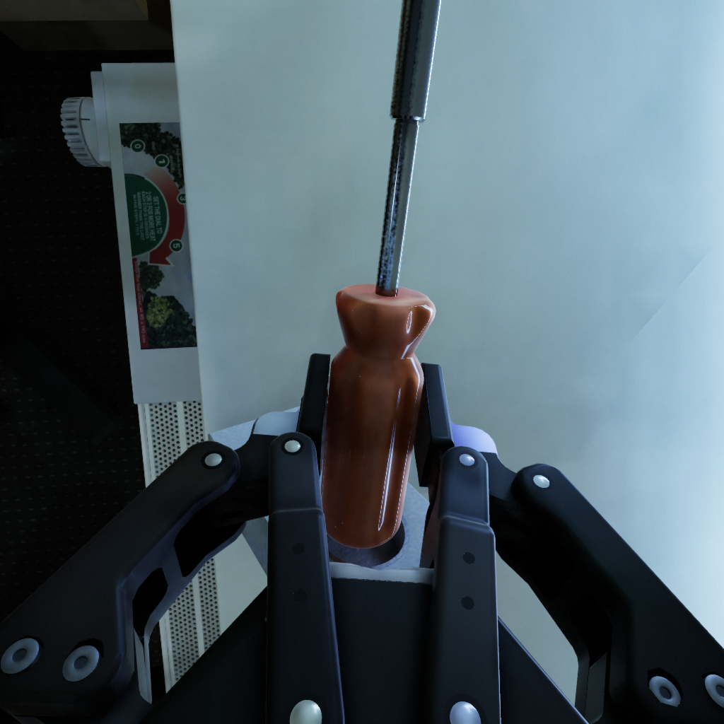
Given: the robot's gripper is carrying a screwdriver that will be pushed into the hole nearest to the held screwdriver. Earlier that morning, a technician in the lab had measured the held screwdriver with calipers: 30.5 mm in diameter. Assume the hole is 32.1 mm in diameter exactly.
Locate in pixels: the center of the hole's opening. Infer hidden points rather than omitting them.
[362, 528]
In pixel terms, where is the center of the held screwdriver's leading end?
[358, 523]
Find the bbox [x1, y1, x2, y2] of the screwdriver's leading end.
[321, 498, 395, 551]
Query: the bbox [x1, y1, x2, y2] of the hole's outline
[319, 496, 404, 566]
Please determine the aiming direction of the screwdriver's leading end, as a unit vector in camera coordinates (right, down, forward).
[-0.10, 0.92, 0.38]
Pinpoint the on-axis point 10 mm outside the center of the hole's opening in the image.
[365, 509]
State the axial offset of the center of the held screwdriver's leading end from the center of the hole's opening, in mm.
2.7 mm
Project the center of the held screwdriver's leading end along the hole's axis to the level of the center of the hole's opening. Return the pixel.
[357, 528]
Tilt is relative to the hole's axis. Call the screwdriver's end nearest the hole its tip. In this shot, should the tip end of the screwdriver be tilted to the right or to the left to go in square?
It should be tilted to the left.
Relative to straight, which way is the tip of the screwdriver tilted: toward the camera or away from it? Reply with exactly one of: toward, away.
toward
